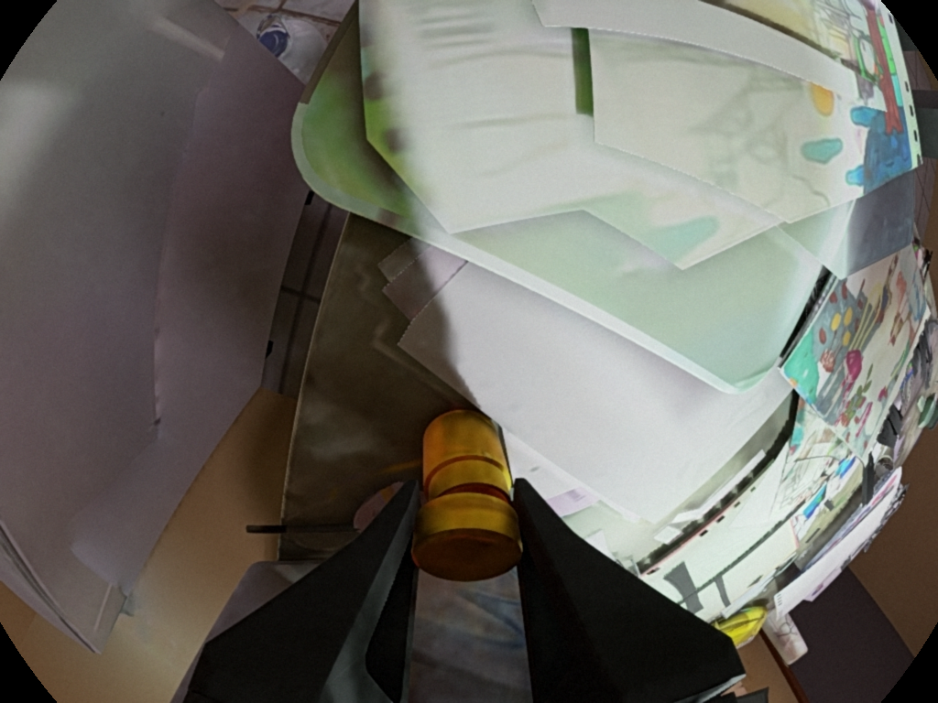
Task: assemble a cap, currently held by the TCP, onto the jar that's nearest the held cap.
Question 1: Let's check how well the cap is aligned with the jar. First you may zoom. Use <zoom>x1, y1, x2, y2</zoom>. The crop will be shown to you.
<zoom>390, 400, 590, 600</zoom>
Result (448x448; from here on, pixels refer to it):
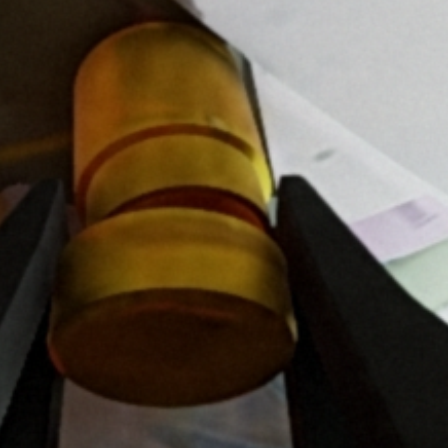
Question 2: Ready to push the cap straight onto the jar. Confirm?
Not yet. Swing the cap's rear end 5 degrees right and 4 degrees toward the camera, pivoting on its leading end. Shift the cap 1.8 mm right and 2.1 mm away from the camera. Then slide it straight on.
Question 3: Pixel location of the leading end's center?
(171,281)
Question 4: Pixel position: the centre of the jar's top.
(181,251)
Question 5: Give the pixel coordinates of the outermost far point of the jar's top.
(189,307)
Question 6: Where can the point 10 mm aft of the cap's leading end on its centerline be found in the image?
(172,349)
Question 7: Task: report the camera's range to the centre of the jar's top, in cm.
11.2 cm
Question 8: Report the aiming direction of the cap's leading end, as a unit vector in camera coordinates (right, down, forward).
[-0.01, -0.46, 0.89]
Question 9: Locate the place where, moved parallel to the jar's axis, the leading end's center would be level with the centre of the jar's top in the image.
(166,242)
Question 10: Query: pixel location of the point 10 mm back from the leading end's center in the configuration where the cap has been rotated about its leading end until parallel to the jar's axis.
(179,345)
